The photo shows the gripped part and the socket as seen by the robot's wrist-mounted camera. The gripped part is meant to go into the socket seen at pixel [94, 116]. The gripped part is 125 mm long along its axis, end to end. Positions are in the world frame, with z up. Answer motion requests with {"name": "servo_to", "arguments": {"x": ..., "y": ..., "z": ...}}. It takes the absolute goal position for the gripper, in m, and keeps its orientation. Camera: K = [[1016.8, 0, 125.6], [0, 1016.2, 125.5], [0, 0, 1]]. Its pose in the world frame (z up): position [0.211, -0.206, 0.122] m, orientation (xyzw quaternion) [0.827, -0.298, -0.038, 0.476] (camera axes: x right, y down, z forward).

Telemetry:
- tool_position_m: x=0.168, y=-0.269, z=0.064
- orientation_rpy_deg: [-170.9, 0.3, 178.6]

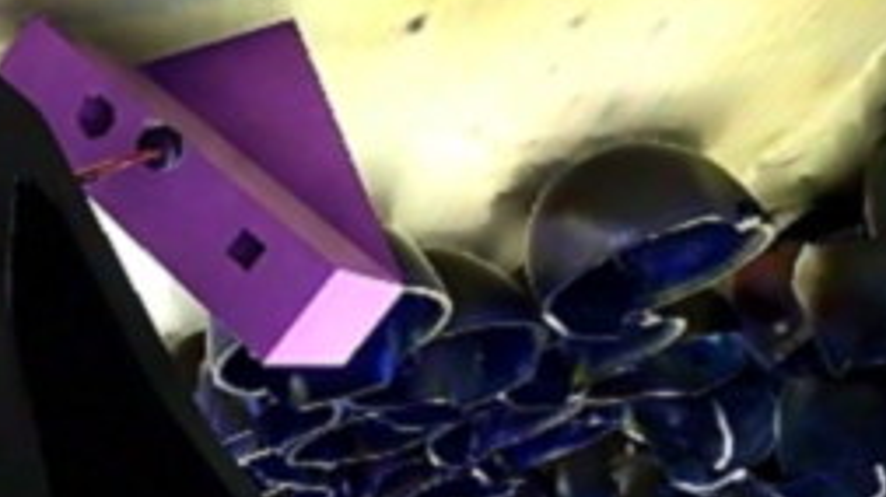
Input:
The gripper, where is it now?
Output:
x=0.168, y=-0.269, z=0.064
